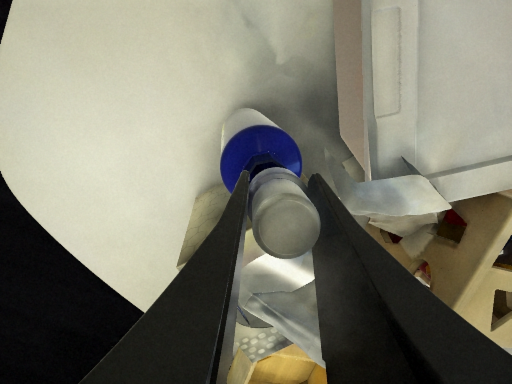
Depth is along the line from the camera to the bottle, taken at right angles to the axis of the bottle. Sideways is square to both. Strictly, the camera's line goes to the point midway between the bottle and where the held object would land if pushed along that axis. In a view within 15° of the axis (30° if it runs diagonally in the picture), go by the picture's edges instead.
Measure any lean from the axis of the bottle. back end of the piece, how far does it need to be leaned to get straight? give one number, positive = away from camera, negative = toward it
+11°
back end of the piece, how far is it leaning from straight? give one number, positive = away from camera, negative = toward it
-11°
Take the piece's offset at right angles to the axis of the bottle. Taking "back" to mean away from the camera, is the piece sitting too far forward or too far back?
too far back
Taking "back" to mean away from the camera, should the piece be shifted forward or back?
forward
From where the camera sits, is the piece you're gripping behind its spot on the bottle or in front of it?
Behind
